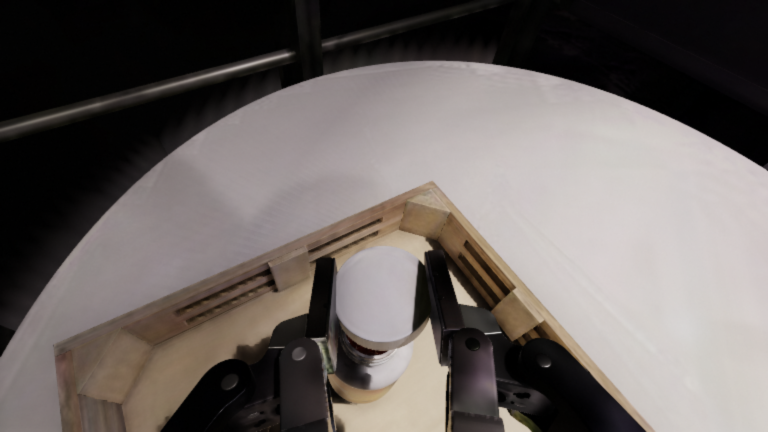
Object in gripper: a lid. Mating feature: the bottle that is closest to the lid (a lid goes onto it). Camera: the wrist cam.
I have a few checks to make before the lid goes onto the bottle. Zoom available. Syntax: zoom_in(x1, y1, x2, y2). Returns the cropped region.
zoom_in(280, 212, 500, 432)
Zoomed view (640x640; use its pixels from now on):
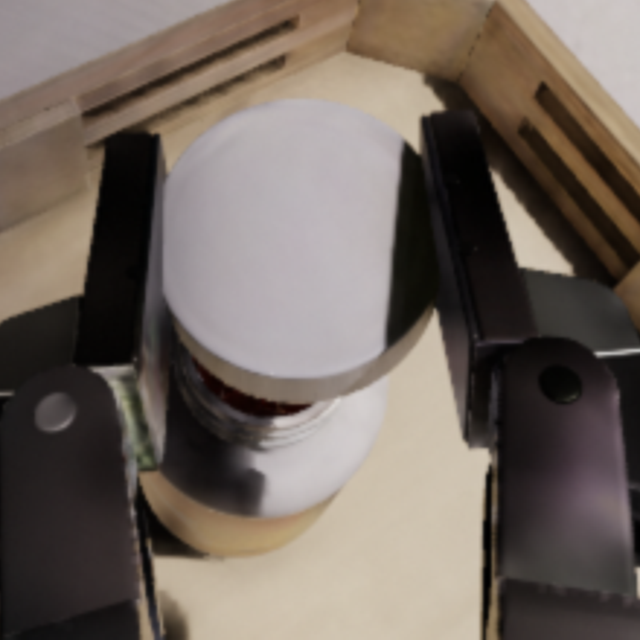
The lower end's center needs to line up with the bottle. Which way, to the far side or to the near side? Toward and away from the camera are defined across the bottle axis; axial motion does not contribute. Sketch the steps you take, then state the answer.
Lower end at (300, 257), bottle at (269, 332)
Gap along the axis ≈ 55.3 mm
Pushed straight on, it lands at (268, 367)
Its miss has a component of 34.4 px to the near side
Scale that way ≈ 5.3 px/mm
Offset = 34.4 / 5.3 = 6.5 mm
Answer: Far side
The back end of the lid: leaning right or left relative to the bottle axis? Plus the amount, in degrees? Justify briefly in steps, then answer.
Lower end at (300, 257)
10 mm back along its center line: (298, 229)
If it were straight, that would be at (309, 229)
The difference has a component of 9.9 px left
At about 7.46 px/mm, that's 9.9 / 7.46 = 1.3 mm
Its back end leans asin(1.3 / 10) = 7° that way, so its lower end points right
Answer: 7° left
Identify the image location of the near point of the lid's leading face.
(262, 399)
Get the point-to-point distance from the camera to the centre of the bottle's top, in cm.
19.7 cm
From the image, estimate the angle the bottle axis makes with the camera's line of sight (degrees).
18
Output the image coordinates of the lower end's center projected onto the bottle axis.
(302, 213)
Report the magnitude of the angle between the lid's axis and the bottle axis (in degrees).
8
